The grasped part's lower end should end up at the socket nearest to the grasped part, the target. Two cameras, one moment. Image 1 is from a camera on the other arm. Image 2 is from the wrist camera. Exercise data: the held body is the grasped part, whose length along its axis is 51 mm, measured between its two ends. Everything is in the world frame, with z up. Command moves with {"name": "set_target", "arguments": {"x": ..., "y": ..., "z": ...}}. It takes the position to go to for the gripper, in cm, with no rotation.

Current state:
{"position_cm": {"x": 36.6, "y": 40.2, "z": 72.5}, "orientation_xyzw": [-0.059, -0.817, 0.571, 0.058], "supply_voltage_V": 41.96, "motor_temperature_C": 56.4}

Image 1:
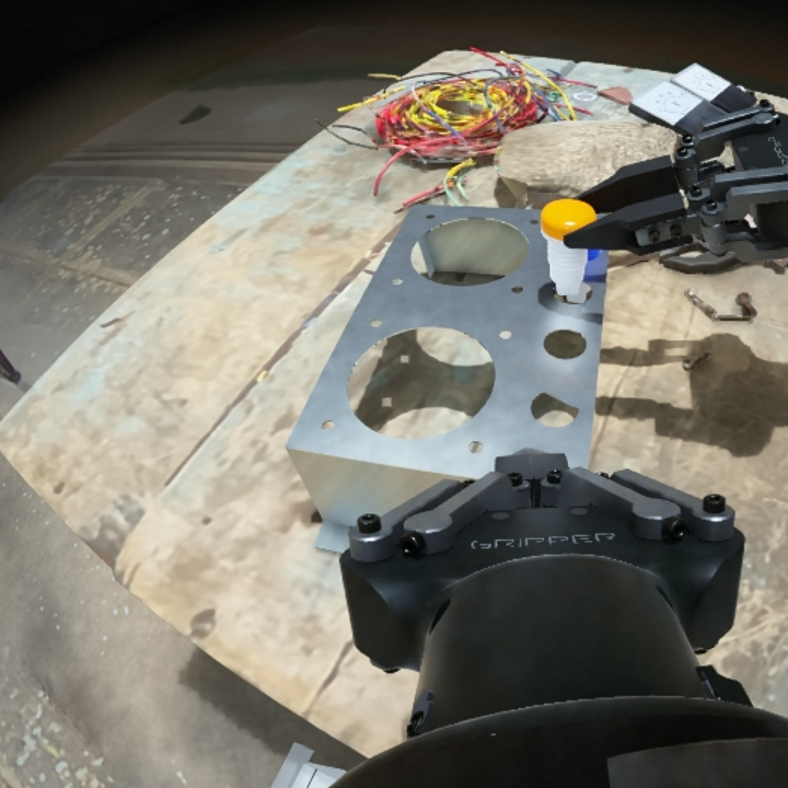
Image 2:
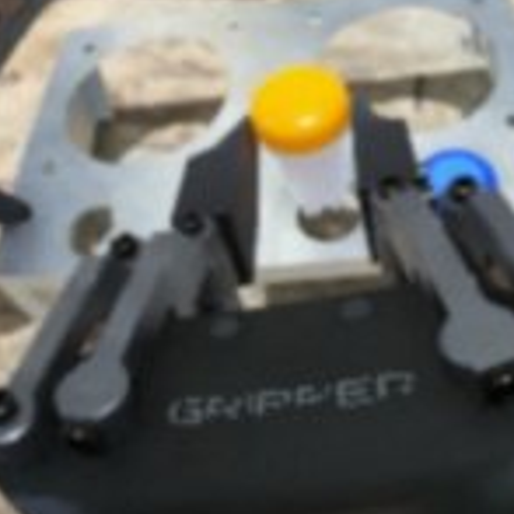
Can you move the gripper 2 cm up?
{"name": "set_target", "arguments": {"x": 36.6, "y": 40.2, "z": 74.5}}
